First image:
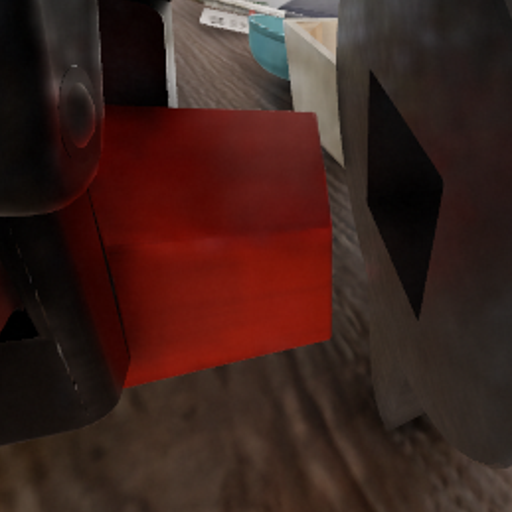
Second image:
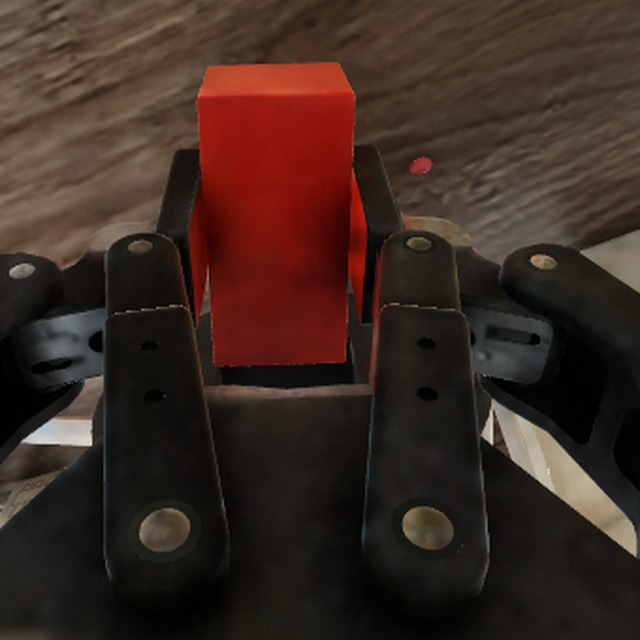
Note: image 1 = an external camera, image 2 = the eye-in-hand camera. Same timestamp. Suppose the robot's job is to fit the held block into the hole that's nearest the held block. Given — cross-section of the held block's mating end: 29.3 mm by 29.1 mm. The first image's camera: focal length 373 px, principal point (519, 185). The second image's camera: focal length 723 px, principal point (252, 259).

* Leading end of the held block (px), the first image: (325, 223)
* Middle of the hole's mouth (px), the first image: (394, 195)
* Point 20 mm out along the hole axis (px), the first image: (267, 217)
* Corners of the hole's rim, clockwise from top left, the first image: (369, 65), (444, 181), (418, 323), (366, 202)
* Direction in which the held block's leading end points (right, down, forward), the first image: [0.86, -0.06, 0.51]
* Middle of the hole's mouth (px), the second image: (285, 382)
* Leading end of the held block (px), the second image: (278, 331)
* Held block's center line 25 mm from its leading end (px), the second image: (276, 235)
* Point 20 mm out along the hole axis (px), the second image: (274, 309)
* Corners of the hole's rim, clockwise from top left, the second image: (216, 353), (349, 335), (370, 418), (210, 438)
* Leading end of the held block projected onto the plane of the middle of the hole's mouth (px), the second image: (285, 373)
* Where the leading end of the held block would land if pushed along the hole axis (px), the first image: (392, 210)
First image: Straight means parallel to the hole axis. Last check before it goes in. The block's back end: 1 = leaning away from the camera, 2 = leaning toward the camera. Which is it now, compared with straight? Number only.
1
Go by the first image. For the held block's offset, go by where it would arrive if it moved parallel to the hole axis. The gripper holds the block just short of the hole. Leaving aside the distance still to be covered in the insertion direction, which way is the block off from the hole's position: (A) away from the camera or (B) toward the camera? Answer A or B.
A
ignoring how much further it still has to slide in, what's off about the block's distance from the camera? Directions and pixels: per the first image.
it's too far
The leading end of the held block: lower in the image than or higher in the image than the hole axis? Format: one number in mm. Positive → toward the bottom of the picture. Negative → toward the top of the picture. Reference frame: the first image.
2.9
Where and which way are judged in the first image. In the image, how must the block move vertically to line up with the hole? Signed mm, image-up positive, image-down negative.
+2.9 mm
